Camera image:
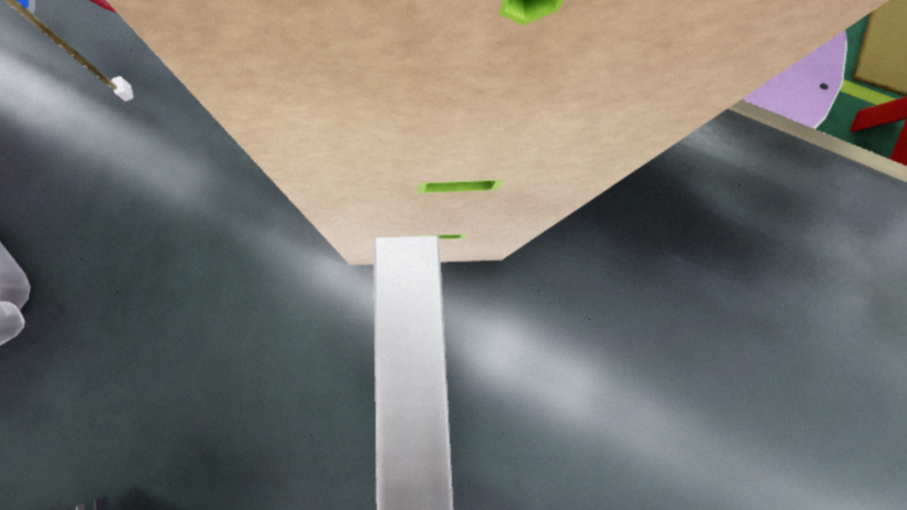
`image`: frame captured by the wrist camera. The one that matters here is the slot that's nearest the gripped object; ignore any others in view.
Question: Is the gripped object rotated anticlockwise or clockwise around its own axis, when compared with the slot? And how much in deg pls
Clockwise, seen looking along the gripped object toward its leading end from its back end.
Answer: anticlockwise, 2°

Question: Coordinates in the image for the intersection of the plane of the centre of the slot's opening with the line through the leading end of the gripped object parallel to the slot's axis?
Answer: [403, 172]

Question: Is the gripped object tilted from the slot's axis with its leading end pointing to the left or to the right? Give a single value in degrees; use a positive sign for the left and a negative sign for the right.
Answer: -1

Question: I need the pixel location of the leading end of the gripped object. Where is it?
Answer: [406, 237]

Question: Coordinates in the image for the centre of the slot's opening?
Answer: [459, 186]

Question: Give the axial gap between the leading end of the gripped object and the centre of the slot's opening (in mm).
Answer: 9 mm

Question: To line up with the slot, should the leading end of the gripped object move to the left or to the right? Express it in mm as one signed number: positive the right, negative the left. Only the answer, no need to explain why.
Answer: 8

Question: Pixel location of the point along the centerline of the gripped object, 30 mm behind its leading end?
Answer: [412, 483]

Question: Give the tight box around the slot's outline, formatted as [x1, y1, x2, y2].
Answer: [425, 180, 496, 192]

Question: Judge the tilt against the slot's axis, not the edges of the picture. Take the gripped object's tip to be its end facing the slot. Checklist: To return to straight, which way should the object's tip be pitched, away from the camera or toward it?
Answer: The tip should be pitched 5° away from the camera.

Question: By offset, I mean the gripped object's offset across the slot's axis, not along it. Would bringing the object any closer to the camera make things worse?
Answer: Yes
